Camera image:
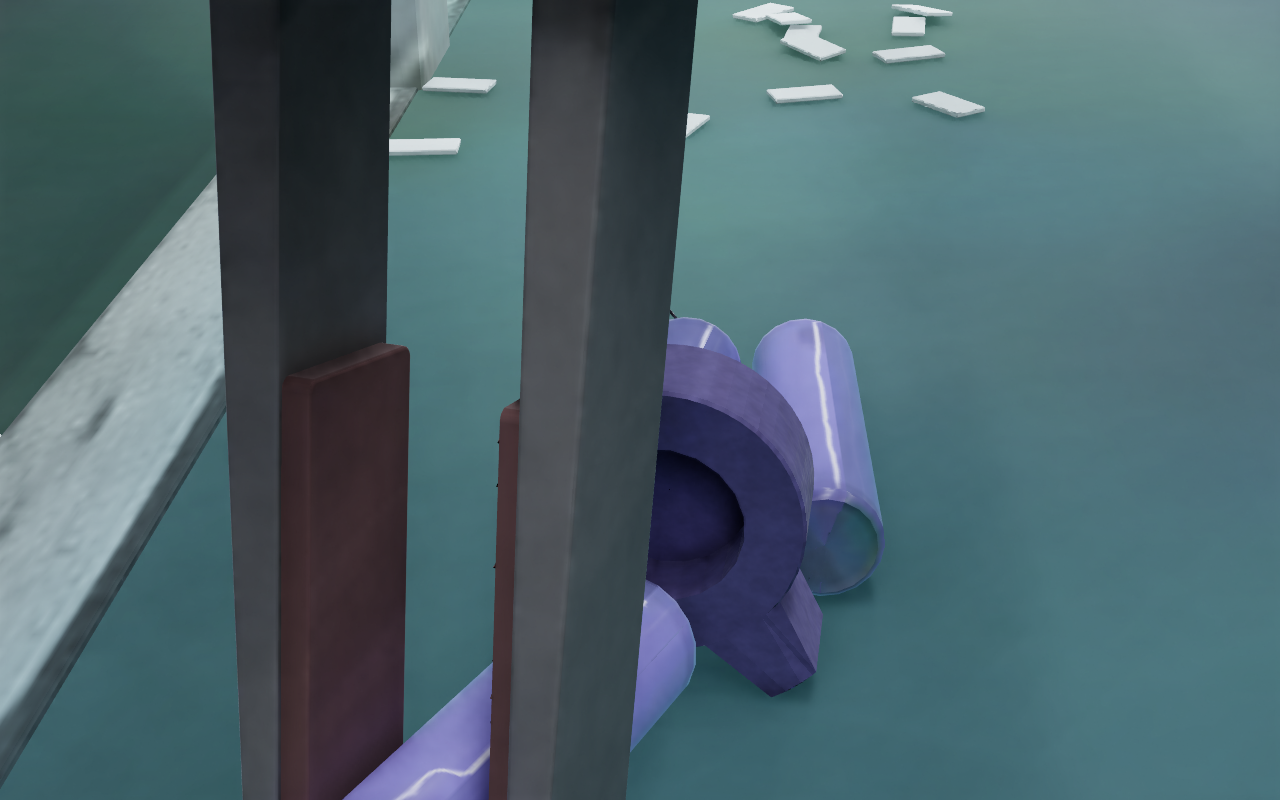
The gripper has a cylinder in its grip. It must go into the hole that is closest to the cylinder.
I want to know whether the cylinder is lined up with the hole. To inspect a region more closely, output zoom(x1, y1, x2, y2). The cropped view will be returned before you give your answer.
zoom(380, 230, 950, 800)
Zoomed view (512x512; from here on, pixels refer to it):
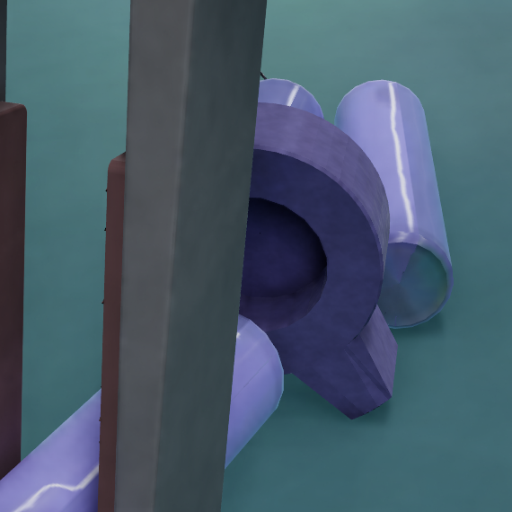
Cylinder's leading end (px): [224, 367]
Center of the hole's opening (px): [250, 265]
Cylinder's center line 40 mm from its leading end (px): [91, 504]
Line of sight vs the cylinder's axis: 33 degrees
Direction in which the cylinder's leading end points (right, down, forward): [0.38, -0.29, 0.88]
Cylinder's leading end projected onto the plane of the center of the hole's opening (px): [251, 268]
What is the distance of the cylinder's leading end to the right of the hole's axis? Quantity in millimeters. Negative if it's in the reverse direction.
0.3
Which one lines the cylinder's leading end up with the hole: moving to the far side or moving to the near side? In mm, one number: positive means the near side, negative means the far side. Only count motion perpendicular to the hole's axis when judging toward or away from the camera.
0.4
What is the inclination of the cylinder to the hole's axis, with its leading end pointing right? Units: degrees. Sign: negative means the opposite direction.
15
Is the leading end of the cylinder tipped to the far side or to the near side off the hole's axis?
Far side
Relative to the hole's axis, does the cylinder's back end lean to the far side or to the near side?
Near side
